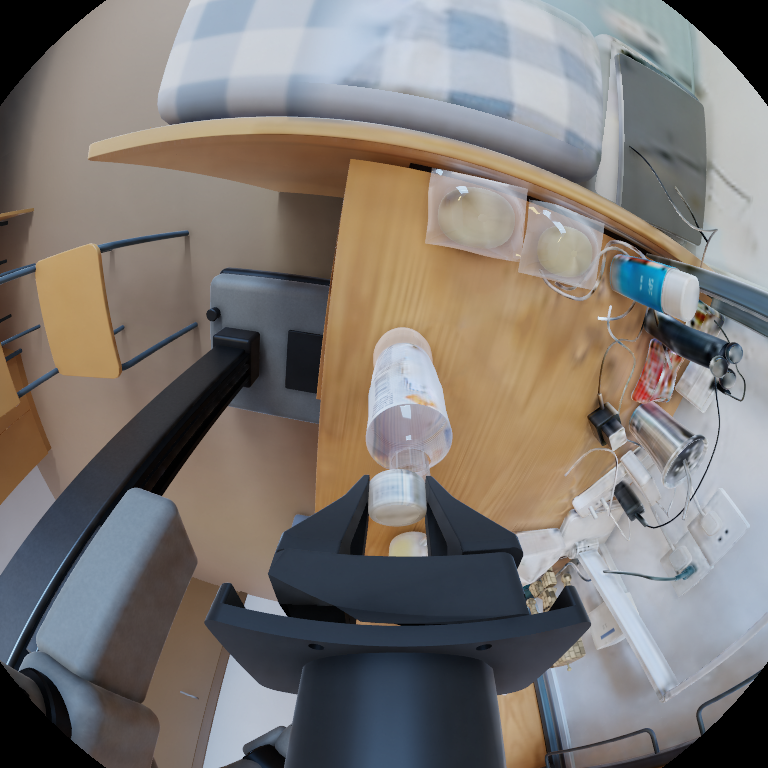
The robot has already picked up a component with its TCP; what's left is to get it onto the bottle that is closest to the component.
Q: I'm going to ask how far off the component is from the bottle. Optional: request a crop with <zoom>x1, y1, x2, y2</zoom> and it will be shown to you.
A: <zoom>310, 400, 470, 560</zoom>
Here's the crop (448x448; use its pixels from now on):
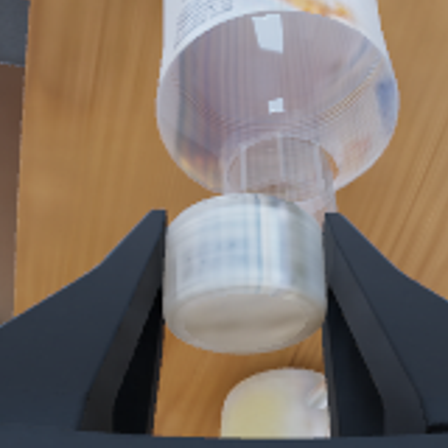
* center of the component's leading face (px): (243, 232)
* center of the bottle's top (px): (280, 219)
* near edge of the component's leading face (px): (240, 190)
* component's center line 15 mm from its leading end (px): (244, 302)
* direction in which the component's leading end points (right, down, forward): [0.00, -0.63, 0.77]
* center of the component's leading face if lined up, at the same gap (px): (284, 276)
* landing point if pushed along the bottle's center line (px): (242, 176)
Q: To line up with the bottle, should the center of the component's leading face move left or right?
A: right
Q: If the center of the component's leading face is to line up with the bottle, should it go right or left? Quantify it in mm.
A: right, 7.5 mm
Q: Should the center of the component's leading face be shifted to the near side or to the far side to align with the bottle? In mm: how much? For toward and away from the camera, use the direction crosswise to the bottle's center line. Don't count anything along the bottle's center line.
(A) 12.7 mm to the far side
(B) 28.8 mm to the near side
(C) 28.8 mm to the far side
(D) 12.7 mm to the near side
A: A
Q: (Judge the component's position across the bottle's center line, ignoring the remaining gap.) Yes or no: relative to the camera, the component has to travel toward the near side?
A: No
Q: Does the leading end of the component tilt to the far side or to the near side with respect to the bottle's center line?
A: near side
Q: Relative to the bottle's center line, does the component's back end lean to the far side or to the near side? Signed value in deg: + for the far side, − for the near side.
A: +12
